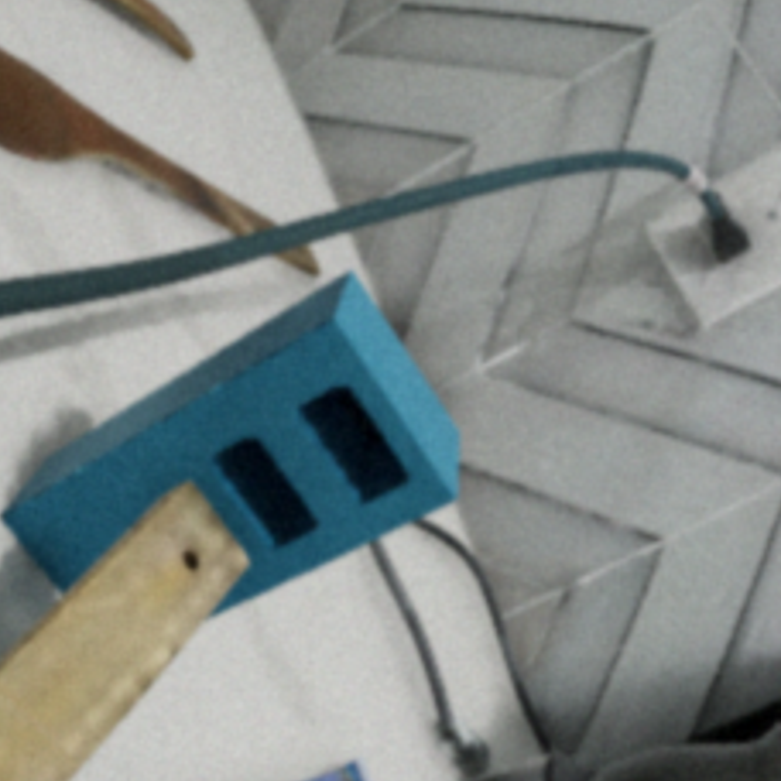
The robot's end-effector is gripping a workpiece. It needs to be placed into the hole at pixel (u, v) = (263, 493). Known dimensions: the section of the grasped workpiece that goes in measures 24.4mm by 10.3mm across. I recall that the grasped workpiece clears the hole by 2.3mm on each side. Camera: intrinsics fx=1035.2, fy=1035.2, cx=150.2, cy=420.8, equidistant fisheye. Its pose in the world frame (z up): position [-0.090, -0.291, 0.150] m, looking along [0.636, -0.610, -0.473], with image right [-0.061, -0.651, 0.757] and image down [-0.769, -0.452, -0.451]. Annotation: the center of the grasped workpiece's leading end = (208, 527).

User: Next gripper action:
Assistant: Tilt the workpiece's tail end 11° to the right, pivoting on its leading end. Turn it 5° clockwise, as seen from its tail end. Move the workpiece 8.7 mm to the right and 5.1 mm toward the viewer. Then push it straight in.
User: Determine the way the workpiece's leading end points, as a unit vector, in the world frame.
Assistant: [0.77, -0.63, 0.13]
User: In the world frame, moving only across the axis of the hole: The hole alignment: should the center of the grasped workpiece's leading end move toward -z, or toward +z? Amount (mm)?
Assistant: 9.2 mm +z
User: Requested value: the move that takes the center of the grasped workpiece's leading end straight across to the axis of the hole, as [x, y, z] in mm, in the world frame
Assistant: [-2.2, -3.6, 9.2]
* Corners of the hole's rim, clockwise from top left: (204, 460), (253, 432), (321, 526), (271, 551)
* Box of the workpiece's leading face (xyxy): [163, 476, 253, 576]
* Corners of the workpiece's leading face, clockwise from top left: (163, 494), (192, 476), (253, 559), (224, 576)
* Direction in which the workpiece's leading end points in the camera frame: [0.46, -0.36, 0.81]
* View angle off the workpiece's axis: 37°
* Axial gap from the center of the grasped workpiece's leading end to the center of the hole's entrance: 14.7 mm
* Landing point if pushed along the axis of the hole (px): (222, 496)
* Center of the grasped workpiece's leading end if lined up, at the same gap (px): (250, 524)
